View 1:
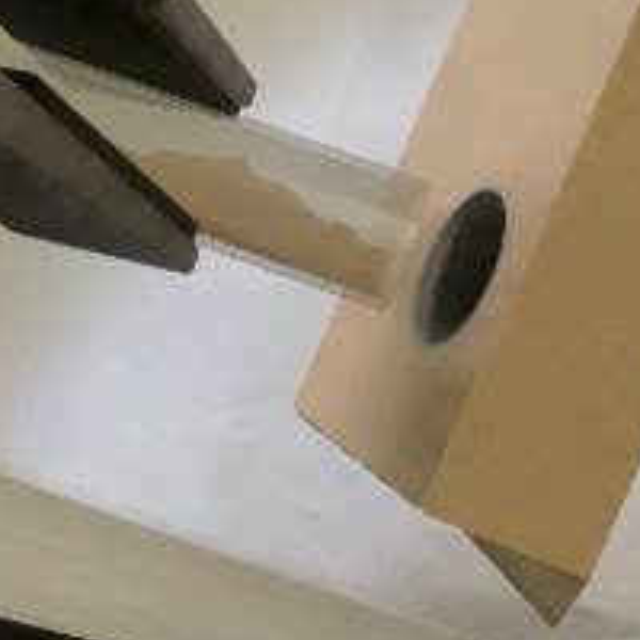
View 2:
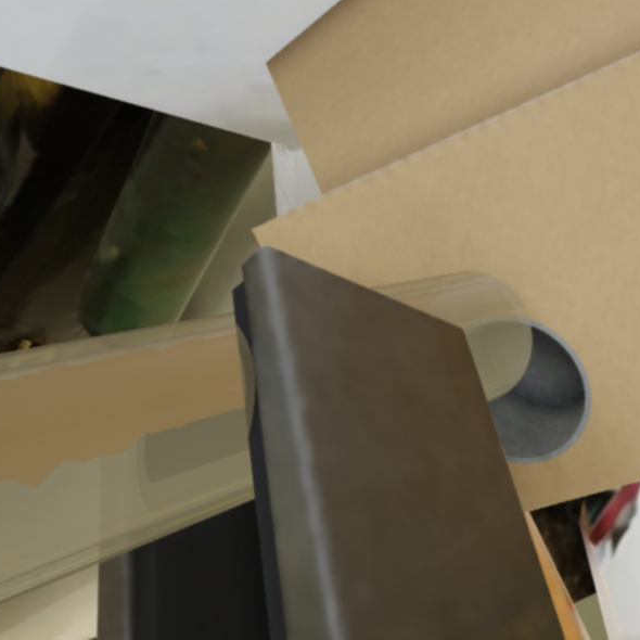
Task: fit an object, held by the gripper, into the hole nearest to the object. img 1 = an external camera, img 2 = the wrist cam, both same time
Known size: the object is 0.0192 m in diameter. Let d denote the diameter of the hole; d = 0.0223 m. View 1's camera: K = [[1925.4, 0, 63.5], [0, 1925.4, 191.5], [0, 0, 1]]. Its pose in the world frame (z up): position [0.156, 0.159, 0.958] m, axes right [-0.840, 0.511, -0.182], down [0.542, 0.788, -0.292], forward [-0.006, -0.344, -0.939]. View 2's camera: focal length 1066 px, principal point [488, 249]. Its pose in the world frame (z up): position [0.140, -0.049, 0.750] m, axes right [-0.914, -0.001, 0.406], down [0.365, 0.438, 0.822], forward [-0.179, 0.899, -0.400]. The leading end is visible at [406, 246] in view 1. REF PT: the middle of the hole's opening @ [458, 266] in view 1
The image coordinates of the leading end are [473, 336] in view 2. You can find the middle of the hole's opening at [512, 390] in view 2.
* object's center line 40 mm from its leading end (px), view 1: [134, 150]
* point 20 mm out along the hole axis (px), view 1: [327, 210]
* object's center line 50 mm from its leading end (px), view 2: [246, 402]
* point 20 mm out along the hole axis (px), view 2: [467, 450]
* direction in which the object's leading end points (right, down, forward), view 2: [0.47, -0.07, 0.88]
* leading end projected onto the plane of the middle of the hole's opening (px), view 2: [482, 327]
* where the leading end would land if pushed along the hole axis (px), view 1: [429, 256]
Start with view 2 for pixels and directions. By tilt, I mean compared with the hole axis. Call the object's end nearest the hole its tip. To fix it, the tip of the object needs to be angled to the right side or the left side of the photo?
It needs to be angled to the left side.
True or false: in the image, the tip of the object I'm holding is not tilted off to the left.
True
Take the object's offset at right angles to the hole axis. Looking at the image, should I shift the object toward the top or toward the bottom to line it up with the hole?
Shift it toward the bottom of the image.
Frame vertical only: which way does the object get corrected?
Toward the bottom
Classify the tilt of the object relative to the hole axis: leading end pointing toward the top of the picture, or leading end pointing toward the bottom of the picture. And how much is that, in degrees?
down, 11 degrees
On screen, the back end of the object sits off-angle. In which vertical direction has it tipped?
Up
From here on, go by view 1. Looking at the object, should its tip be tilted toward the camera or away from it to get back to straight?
away
